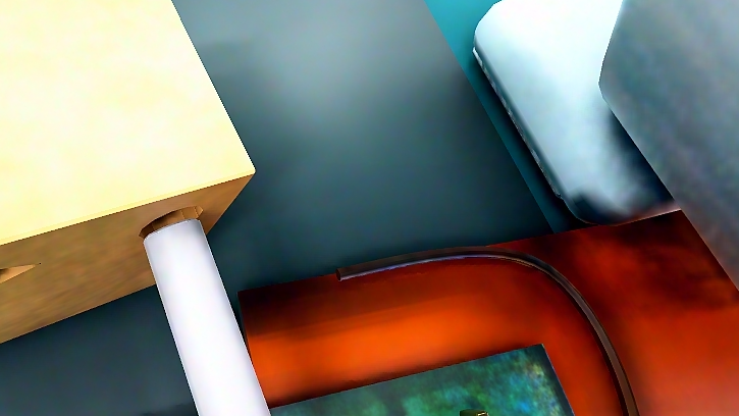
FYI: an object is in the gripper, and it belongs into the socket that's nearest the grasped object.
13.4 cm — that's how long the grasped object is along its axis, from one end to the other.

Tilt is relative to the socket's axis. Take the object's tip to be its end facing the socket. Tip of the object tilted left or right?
Right

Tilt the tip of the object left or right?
Left

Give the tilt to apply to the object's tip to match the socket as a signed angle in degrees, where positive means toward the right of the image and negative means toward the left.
-2.3°

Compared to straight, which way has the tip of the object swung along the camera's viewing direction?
Toward the camera

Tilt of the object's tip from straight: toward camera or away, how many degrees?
Toward, 7.6°
